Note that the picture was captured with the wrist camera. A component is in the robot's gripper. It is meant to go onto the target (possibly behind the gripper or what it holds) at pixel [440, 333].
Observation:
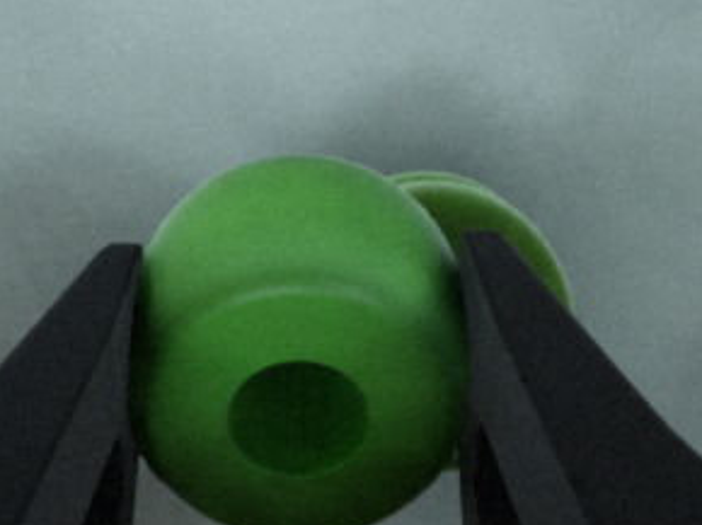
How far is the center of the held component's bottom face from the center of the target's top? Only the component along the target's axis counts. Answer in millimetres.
Hard to tell from nearly end-on: probably 12 to 26 mm. A look from the side would help.
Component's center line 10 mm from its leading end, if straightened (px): (292,286)
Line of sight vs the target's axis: 9.0°
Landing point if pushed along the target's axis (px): (307,256)
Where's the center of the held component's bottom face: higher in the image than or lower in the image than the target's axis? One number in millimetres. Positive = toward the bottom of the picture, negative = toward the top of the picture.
-7.4
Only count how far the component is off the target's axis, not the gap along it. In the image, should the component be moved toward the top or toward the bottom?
Bottom
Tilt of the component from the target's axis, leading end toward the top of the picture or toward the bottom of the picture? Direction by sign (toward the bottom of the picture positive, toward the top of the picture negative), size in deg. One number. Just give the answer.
-29.3
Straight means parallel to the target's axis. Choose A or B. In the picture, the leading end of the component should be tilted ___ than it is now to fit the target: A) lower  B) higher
A
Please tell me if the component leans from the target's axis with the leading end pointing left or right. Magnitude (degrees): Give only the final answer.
Left, 2.8°
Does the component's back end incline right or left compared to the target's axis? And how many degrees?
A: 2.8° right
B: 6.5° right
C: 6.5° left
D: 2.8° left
A
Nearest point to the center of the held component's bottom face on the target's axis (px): (448,360)
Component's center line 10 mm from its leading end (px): (298,347)
